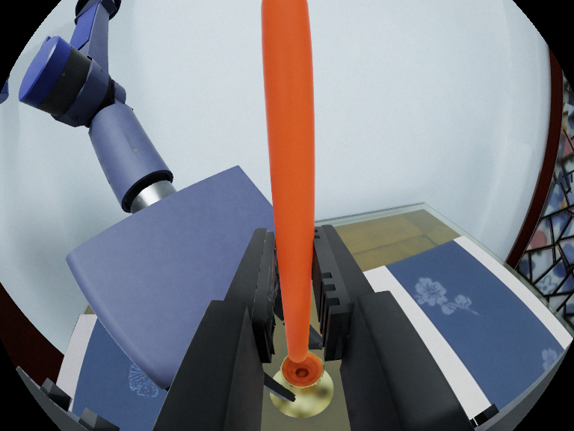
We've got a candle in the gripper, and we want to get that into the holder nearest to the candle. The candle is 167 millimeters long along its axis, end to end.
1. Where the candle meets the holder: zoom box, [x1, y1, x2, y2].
[230, 300, 340, 410]
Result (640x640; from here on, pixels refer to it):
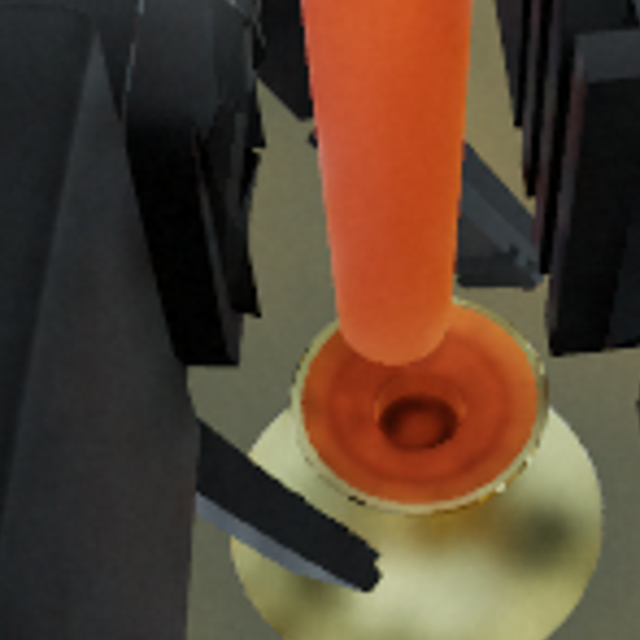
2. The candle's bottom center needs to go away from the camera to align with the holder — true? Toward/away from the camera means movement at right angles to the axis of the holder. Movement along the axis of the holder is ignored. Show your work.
Bottom at (394, 318), holder at (419, 398)
Gap along the axis ≈ 43.9 mm
Pushed straight in, it lands at (397, 441)
Its miss has a component of 42.6 px towards the camera
Scale that way ≈ 6.47 px/mm
Offset = 42.6 / 6.47 = 6.6 mm
So: Yes
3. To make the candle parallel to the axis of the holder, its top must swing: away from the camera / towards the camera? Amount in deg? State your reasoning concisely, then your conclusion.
Bottom at (394, 318)
50 mm back along its center line: (389, 89)
If it were straight, that would be at (386, 53)
The difference has a component of 34.6 px towards the camera
At about 10.62 px/mm, that's 34.6 / 10.62 = 3.3 mm
Its top leans asin(3.3 / 50) = 4° that way, so its bottom points away from the camera
So: 4° away
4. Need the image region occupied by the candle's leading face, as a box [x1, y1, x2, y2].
[339, 270, 449, 367]
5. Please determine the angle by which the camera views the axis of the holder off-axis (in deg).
20
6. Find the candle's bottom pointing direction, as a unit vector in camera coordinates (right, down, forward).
[0.05, 0.84, 0.54]
